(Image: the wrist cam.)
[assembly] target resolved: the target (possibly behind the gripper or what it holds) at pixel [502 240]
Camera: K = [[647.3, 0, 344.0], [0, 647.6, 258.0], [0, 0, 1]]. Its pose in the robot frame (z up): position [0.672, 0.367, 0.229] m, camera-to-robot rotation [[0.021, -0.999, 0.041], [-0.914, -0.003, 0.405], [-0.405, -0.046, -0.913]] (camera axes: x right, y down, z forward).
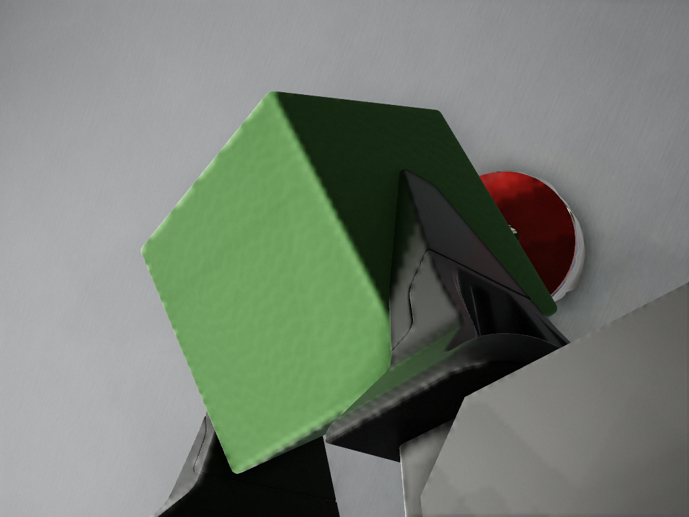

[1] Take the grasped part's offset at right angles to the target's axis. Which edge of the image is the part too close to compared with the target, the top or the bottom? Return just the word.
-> bottom
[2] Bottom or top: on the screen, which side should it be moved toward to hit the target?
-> top
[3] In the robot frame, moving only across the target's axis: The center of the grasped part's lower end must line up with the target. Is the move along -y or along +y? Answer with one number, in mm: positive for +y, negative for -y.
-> -20.1
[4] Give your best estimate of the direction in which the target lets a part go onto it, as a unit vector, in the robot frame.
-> [0.00, 0.00, -1.00]
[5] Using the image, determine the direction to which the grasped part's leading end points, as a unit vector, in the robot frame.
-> [0.15, -0.30, -0.94]
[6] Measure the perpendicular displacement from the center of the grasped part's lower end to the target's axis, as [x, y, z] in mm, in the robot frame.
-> [7.9, -20.1, 0.0]
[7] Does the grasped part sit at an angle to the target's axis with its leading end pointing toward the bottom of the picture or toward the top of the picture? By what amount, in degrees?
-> Up, 8.3°
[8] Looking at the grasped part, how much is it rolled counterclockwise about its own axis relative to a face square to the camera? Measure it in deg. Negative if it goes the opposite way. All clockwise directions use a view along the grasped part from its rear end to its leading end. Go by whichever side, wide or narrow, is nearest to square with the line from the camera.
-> 20.9
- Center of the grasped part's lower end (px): x=415, y=264
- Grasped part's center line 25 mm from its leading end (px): x=358, y=275
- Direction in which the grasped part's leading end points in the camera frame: [0.66, -0.11, 0.74]
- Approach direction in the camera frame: [0.40, 0.05, 0.91]
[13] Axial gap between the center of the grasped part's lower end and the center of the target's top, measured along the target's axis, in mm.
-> Can't tell exactly from nearly end-on: roughly 4 to 25 mm. A side view would help.
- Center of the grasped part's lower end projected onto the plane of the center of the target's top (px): x=436, y=267
